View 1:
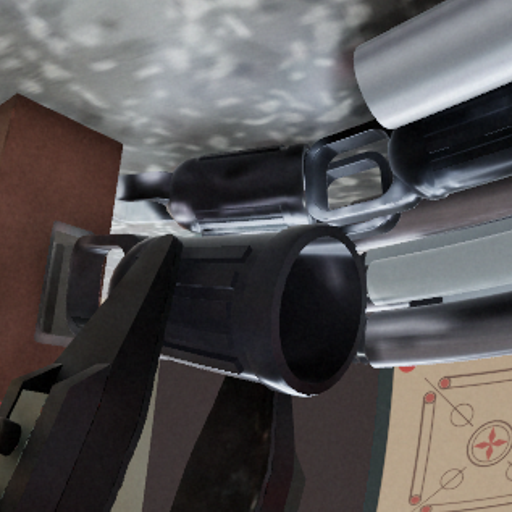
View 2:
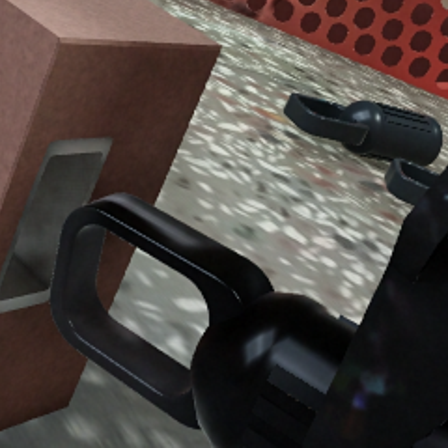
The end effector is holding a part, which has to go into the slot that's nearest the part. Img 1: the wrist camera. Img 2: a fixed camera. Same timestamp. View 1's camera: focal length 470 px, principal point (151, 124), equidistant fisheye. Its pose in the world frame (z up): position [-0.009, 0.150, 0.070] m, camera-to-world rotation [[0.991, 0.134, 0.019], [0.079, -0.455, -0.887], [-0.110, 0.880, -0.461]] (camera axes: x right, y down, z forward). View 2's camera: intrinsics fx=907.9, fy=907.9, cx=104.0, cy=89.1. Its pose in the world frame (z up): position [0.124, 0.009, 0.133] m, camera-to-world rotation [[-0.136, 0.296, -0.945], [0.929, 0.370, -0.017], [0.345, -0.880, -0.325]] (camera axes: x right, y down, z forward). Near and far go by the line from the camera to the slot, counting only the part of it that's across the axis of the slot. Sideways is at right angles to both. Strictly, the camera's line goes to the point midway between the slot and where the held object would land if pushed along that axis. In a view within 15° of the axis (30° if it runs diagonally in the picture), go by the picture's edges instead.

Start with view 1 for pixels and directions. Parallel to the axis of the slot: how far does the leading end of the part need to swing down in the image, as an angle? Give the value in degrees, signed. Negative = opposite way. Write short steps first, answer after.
Leading end at (81, 284)
50 mm back along its center line: (196, 303)
If it were straight, that would be at (216, 278)
The difference has a component of 22.9 px down in the image
At about 4.71 px/mm, that's 22.9 / 4.71 = 4.9 mm
Its back end leans asin(4.9 / 50) = 6° that way, so its leading end points up in the image
So: 6

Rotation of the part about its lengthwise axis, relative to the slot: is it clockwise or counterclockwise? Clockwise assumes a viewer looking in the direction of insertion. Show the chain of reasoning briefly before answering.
Across its leading end, its midline runs from (78, 319) to (85, 248)
Matched to the slot, that would run from (74, 319) to (89, 249)
So it's rolled about 7° counterclockwise
So: Counterclockwise

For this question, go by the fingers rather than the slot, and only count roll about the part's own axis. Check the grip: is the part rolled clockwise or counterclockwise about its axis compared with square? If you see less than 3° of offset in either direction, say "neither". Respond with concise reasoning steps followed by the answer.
Across its leading end, its midline runs from (78, 319) to (85, 248)
Square in the fingers, that would run from (63, 315) to (98, 254)
So it's rolled about 27° counterclockwise
So: Counterclockwise

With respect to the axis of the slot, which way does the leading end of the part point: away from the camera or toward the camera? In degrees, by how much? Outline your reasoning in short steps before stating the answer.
If it were straight, the part would be seen about 34° from end-on
It's seen about 28° from end-on
Its back end leans 34 - 28 = 6° toward the camera, so its leading end points away from the camera
So: Away, 6°
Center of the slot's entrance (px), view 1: (66, 285)
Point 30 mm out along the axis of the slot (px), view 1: (130, 284)
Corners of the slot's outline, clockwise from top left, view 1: (55, 230), (91, 241), (77, 338), (39, 332)
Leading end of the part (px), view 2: (72, 252)
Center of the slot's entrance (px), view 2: (48, 227)
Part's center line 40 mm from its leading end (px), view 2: (261, 373)
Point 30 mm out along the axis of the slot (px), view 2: (159, 330)
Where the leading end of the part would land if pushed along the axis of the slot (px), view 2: (47, 228)
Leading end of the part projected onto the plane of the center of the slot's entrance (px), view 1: (67, 284)
